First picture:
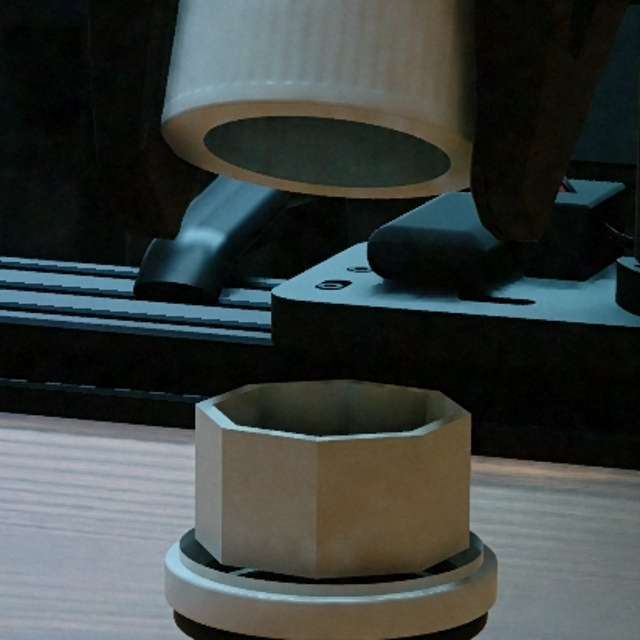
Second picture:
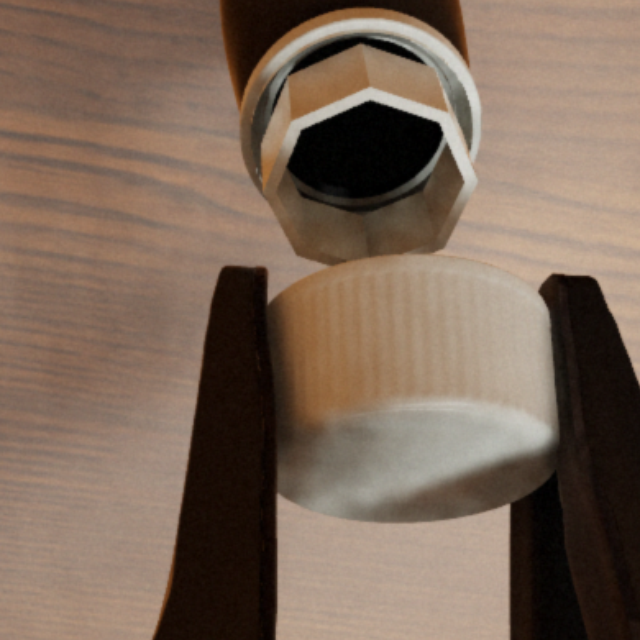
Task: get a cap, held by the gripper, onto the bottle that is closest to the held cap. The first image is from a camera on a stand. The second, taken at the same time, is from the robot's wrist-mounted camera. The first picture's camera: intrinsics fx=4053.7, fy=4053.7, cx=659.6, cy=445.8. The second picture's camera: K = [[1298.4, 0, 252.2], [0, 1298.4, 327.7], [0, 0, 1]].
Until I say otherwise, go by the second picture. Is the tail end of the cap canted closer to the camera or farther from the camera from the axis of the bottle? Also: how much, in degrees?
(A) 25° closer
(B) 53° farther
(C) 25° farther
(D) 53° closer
C
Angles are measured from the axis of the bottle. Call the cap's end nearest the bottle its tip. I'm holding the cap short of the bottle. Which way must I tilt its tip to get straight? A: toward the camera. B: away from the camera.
B
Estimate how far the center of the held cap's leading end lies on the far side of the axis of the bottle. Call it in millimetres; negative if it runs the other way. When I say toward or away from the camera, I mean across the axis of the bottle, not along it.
5.0
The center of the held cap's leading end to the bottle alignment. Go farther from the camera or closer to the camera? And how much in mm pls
Closer, 5.0 mm
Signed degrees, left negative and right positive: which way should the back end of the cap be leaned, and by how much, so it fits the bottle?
+6°
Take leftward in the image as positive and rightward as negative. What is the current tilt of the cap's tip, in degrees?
-6°
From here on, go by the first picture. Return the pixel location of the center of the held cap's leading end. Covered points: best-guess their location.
(327, 152)
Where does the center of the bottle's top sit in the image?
(333, 408)
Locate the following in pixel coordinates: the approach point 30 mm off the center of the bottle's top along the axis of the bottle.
(336, 73)
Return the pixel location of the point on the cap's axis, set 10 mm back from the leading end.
(337, 45)
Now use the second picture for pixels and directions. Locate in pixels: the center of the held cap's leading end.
(401, 331)
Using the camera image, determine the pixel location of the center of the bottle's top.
(370, 186)
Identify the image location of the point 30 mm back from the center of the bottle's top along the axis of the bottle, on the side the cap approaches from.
(396, 336)
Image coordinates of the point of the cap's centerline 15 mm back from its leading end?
(409, 466)
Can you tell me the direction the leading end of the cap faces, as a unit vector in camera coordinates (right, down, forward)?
[0.00, -0.87, 0.50]
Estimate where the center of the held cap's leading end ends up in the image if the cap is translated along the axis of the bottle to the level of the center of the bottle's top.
(381, 223)
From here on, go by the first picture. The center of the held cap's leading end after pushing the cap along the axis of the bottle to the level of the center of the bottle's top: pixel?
(325, 396)
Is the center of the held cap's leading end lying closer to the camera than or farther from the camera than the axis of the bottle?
Farther
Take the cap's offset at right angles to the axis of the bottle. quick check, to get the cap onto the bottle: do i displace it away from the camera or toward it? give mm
toward the camera, 5.0 mm
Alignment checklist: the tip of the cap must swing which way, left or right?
right
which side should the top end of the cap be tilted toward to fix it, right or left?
left
